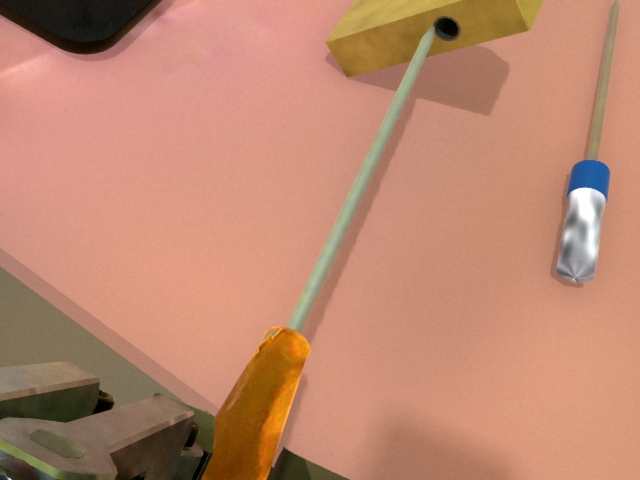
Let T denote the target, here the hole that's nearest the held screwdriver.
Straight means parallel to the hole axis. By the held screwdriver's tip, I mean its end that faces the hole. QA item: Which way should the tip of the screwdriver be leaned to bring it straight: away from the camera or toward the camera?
The tip should be leaned 2° toward the camera.
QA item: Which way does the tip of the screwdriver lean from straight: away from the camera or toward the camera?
The tip leans 2° away from the camera.
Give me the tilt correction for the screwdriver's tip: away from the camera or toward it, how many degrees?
Toward the camera, 2°
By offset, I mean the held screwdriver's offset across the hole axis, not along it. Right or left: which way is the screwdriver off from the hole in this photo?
It's off to the left.
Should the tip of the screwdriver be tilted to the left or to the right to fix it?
The tip should be tilted to the right.
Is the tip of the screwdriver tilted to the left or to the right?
The tip is tilted to the left.
